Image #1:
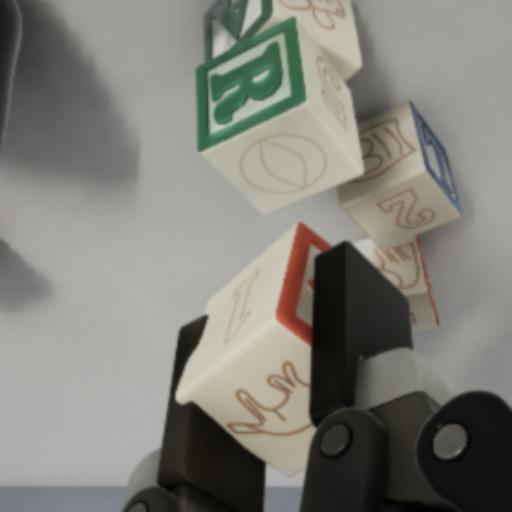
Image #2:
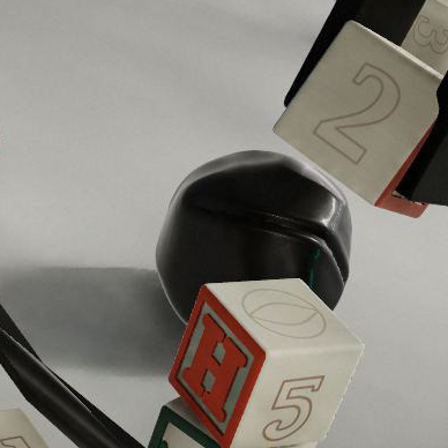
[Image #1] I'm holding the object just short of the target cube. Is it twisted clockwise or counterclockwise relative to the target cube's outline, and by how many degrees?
Counterclockwise, 20 degrees.
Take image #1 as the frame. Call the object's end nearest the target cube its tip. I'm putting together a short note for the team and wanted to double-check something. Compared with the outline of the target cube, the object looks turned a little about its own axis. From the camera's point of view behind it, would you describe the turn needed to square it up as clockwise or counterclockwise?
Clockwise
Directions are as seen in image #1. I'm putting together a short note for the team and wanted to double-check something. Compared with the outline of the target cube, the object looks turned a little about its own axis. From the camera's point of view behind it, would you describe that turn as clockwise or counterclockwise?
Counterclockwise
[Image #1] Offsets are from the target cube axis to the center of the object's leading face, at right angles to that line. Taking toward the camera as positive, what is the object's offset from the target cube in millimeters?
1.0 mm
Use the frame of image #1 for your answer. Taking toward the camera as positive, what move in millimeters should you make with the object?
-1.0 mm
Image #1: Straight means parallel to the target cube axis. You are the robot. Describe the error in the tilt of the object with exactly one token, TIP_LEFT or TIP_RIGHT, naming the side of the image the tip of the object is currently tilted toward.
TIP_RIGHT
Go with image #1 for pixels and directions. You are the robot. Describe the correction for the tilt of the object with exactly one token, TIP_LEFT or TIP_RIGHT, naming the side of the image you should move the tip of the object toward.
TIP_LEFT
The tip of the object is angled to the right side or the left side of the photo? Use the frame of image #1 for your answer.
It is angled to the right side.
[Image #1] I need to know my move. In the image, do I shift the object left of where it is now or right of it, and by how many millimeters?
Left of it, 1.6 mm
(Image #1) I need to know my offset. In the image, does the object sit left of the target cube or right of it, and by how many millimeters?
Right of it, 1.6 mm
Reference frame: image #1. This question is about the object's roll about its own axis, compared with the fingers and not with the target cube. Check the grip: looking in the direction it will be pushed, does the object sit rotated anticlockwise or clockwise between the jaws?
It sits rotated anticlockwise between the jaws.
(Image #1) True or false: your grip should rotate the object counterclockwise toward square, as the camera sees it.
False
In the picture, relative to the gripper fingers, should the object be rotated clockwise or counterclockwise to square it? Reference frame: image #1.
It should be rotated clockwise.
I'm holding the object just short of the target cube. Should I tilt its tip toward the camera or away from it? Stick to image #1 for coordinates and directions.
Toward the camera.
